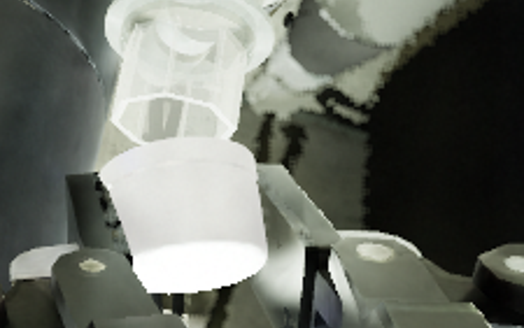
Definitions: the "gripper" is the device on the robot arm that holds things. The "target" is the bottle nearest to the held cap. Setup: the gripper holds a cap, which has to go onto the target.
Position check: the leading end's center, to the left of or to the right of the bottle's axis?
Right
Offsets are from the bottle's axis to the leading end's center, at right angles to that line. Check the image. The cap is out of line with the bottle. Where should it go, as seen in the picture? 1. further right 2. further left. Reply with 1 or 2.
2
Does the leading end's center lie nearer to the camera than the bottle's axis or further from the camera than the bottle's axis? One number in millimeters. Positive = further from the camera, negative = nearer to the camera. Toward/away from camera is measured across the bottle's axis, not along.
2.1
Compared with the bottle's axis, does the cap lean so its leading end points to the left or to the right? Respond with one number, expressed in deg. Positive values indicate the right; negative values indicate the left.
-15
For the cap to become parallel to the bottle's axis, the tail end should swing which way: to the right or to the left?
Left
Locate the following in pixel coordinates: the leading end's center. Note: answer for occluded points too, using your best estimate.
[175, 172]
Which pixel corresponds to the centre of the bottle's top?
[172, 124]
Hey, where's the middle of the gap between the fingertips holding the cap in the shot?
[170, 216]
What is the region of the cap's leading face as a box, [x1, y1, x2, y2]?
[97, 135, 253, 203]
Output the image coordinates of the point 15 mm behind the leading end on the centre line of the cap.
[184, 246]
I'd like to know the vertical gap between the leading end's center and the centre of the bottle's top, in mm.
8.7 mm
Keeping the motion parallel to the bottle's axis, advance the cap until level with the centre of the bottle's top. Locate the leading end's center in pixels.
[181, 131]
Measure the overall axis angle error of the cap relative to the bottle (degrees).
15 deg
